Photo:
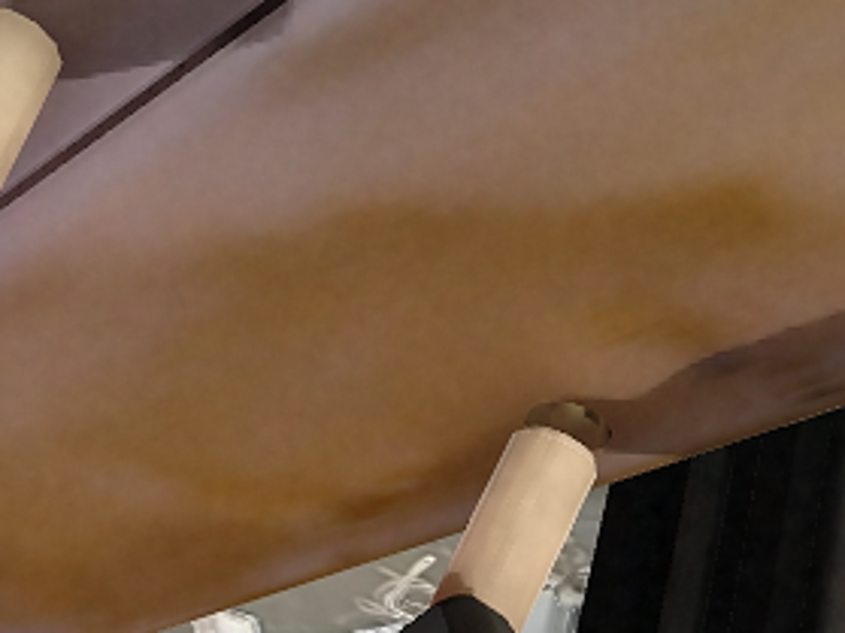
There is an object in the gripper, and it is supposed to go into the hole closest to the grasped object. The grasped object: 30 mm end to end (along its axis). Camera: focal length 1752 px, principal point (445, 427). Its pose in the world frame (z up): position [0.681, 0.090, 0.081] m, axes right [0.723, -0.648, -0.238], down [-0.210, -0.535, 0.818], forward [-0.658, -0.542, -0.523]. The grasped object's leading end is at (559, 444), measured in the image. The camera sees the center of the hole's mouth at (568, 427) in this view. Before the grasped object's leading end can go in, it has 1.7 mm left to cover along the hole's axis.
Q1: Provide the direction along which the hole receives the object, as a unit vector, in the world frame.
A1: [0.00, 0.00, -1.00]

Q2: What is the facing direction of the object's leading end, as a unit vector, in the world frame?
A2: [0.30, 0.02, -0.95]

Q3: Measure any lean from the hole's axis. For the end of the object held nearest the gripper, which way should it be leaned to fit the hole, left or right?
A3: right

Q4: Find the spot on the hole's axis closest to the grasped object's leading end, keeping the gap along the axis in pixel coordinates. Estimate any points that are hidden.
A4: (563, 449)

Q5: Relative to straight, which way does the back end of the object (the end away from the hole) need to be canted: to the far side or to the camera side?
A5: Camera side

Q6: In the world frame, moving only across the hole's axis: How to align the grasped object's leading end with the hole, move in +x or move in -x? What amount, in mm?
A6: -x, 0.1 mm

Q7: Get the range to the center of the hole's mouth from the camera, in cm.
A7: 10.9 cm

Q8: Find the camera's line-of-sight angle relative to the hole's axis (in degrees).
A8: 57.4°

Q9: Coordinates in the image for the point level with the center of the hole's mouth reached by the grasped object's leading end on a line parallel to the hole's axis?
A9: (564, 422)

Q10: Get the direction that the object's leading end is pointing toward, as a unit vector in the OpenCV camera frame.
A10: [0.43, -0.85, 0.29]
